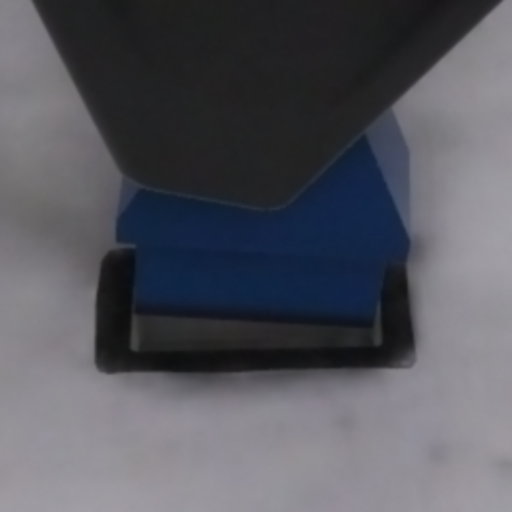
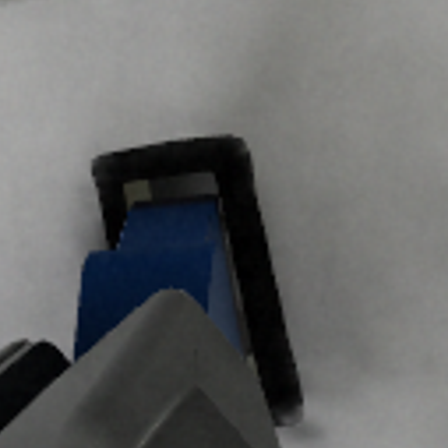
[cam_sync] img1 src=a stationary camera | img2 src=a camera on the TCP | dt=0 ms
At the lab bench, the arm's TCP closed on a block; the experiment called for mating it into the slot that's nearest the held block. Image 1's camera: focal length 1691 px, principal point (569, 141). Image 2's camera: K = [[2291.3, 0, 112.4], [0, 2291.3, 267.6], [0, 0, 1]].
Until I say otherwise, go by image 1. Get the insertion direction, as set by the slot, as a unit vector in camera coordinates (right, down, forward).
[-0.13, 0.67, 0.73]
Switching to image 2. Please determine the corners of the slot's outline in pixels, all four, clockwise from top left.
(118, 183), (214, 170), (265, 402), (172, 413)
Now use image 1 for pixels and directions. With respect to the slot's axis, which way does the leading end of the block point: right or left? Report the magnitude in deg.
Left, 4°
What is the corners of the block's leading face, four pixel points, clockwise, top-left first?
(141, 249), (373, 264), (373, 328), (133, 314)
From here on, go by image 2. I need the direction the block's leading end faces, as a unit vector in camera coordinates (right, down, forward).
[0.16, -0.47, 0.87]
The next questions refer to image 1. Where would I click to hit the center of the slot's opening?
(257, 311)
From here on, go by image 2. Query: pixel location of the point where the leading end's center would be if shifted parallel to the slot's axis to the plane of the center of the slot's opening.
(199, 293)
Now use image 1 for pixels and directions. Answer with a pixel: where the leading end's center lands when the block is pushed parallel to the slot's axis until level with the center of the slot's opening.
(257, 306)
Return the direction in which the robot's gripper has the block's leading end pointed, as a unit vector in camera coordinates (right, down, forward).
[-0.20, 0.67, 0.71]
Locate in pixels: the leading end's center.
(257, 288)
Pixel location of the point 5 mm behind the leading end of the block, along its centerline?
(261, 248)
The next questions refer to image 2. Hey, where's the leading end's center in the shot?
(195, 305)
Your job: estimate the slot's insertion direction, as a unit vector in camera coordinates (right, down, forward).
[0.18, -0.41, 0.89]
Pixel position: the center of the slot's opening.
(192, 294)
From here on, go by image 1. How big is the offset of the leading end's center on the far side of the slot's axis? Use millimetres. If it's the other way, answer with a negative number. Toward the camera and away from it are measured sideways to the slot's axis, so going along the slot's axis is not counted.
0.5
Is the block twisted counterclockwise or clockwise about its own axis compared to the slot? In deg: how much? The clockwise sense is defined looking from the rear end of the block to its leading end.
Clockwise, 3°
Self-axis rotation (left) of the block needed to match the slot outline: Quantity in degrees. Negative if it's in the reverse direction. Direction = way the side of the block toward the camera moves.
-3
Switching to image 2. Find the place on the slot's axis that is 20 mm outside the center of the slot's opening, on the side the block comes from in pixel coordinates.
(148, 420)
